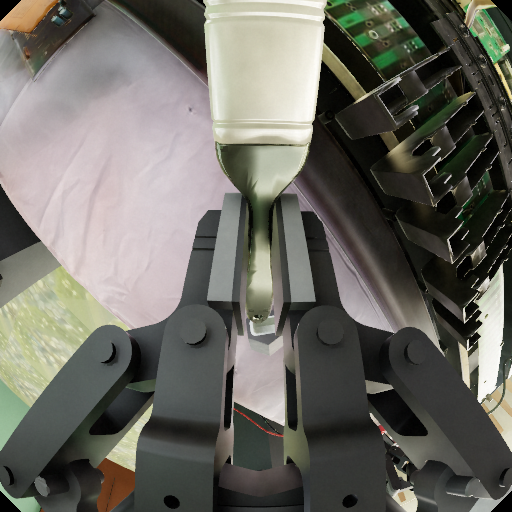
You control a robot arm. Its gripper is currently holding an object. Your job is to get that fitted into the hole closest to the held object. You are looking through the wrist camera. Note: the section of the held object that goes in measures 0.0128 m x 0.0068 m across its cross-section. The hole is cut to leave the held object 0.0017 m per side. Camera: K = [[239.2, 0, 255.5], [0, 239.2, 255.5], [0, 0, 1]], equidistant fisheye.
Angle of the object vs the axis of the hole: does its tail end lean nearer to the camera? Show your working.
If it were straight, the object would be seen about 27° from end-on
It's seen about 23° from end-on
Its tail end leans 27 - 23 = 4° nearer to the camera, so its leading end points further from the camera
Final answer: yes
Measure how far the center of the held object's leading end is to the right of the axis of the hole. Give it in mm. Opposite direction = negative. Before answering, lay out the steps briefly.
Leading end at (257, 319), hole at (265, 325)
Gap along the axis ≈ 16.0 mm
Pushed straight in, it lands at (259, 330)
Its miss has a component of 6.3 px to the left
Scale that way ≈ 1.56 px/mm
Offset = 6.3 / 1.56 = 4.0 mm
Final answer: -4.0
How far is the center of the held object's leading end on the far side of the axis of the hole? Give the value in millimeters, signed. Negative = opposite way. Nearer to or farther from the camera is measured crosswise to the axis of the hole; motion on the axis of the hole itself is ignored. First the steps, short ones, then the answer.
Leading end at (257, 319), hole at (265, 325)
Gap along the axis ≈ 16.0 mm
Pushed straight in, it lands at (259, 330)
Its miss has a component of 3.9 px nearer to the camera
Scale that way ≈ 1.39 px/mm
Offset = 3.9 / 1.39 = 2.8 mm
Final answer: -2.8
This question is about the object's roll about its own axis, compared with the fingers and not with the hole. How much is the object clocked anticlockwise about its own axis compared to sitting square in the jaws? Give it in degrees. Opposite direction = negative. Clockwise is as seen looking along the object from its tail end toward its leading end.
1
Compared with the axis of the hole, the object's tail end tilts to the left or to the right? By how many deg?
right, 4 degrees
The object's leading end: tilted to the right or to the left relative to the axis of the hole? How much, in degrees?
left, 4 degrees
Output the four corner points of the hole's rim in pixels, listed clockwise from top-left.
(252, 320), (276, 316), (279, 330), (254, 334)
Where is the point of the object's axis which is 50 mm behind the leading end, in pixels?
(258, 270)
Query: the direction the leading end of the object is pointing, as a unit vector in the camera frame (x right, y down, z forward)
[0.00, 0.62, 0.79]
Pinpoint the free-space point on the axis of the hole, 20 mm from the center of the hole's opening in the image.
(263, 310)
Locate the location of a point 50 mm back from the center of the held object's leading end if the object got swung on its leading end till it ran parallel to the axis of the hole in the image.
(249, 264)
